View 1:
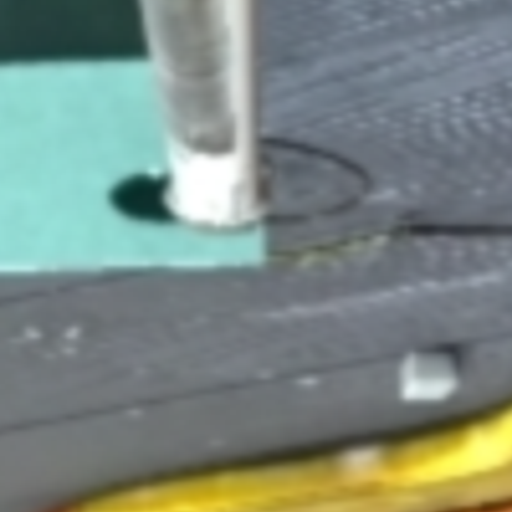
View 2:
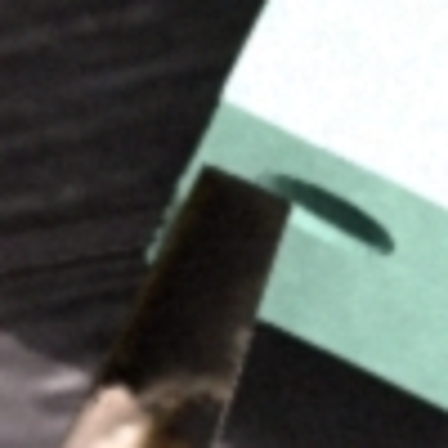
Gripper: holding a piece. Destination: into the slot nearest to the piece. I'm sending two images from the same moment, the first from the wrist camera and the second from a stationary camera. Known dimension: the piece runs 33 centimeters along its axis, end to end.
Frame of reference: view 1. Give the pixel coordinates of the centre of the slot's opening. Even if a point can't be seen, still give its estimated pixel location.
[163, 197]

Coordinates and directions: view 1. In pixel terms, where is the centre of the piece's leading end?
[222, 229]

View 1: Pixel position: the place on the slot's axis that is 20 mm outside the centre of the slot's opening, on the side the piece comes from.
[171, 194]

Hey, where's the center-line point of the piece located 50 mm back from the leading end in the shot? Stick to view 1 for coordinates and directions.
[214, 158]

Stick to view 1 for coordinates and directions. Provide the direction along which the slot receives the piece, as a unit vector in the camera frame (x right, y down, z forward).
[0.01, 0.21, 0.98]

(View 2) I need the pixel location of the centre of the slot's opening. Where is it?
[324, 214]

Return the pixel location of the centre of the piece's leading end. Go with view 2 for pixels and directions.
[247, 184]

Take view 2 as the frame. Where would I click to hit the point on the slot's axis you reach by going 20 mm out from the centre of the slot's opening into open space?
[212, 447]

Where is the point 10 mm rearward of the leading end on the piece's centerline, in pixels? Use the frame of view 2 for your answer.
[195, 312]

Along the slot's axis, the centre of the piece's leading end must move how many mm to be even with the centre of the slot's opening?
3.0 mm

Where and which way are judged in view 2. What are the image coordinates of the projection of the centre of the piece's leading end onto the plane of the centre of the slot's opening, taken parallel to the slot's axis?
[264, 150]

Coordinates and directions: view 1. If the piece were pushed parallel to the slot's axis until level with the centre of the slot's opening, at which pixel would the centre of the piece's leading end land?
[220, 230]

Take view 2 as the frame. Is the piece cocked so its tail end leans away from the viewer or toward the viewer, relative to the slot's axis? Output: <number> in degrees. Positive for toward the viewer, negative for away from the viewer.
-6

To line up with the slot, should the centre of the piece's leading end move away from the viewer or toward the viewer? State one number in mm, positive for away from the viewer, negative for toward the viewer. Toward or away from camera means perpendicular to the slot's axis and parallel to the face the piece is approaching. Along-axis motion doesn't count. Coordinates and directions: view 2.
3.1

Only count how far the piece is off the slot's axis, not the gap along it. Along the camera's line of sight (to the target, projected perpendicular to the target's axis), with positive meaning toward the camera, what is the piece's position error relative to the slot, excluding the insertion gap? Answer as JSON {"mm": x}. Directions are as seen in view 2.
{"mm": 3.1}

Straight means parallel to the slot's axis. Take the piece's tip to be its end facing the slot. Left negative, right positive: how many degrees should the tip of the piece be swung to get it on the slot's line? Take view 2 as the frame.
3°

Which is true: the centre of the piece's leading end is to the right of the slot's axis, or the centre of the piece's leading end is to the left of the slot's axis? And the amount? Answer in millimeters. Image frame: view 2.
left, 5.1 mm

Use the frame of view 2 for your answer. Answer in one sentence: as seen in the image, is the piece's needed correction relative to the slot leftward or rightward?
Its needed correction is rightward.
